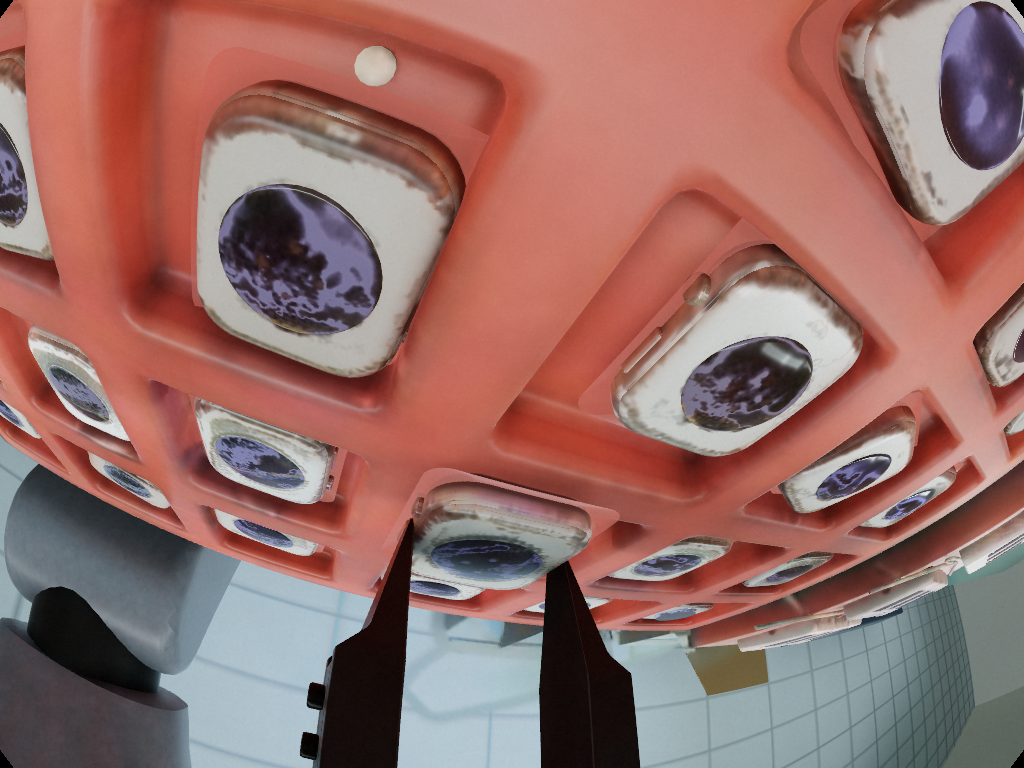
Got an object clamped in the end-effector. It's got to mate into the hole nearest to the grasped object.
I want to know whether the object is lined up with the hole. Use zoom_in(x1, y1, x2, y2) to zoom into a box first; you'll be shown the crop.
zoom_in(160, 160, 760, 760)
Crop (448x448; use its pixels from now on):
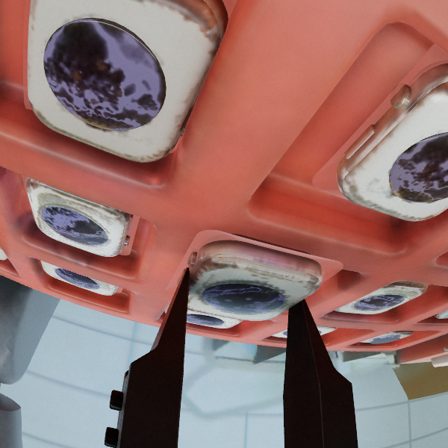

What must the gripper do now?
Swing the object's tail end 4.1° further from the camera, pivoting on its leading end. Shift the object 7.0 mm to the right and 21.0 mm further from the camera. Then slide it straight in.

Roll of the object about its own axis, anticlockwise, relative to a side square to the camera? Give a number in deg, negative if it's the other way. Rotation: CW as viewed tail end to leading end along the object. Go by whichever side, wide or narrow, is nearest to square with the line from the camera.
-21.3

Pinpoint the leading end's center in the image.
[245, 272]

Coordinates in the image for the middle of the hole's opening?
[264, 287]

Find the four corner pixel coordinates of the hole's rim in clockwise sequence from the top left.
[215, 240], [370, 274], [292, 313], [176, 292]

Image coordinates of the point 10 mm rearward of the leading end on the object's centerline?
[243, 300]

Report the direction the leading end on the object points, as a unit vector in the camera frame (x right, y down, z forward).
[0.02, -0.71, 0.71]

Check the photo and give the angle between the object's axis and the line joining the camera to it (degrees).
63.7°

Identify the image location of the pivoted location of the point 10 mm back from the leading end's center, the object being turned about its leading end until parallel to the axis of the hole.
[243, 301]

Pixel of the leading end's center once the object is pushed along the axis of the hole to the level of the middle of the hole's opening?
[245, 265]
